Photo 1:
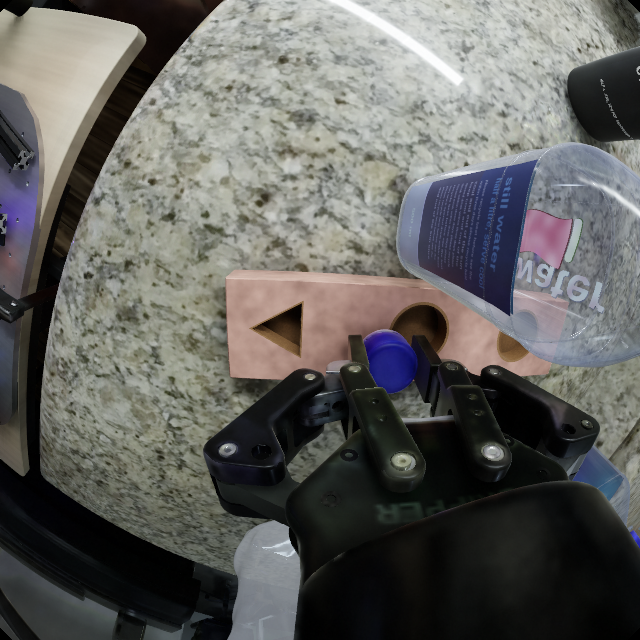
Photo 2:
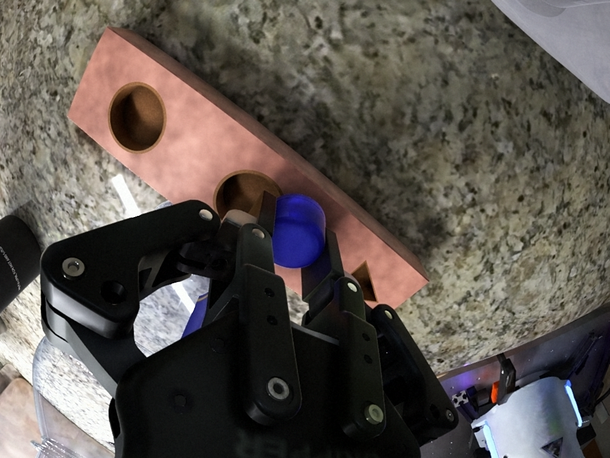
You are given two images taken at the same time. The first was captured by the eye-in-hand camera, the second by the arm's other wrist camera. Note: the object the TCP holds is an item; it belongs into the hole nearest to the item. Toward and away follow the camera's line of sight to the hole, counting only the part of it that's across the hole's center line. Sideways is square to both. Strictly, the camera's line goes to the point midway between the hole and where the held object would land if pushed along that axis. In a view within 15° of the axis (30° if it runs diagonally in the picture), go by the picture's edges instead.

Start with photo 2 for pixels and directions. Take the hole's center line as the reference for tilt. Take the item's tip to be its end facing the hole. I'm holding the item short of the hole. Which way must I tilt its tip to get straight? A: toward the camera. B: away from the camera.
B
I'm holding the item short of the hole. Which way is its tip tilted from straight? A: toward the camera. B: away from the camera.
A
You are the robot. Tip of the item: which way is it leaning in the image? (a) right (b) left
b
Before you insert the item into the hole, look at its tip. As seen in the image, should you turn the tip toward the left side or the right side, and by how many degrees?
The right side, 3 degrees
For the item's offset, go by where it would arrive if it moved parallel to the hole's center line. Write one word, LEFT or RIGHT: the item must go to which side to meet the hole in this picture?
LEFT
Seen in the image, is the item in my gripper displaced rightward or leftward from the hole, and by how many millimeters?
Rightward, 24.9 mm
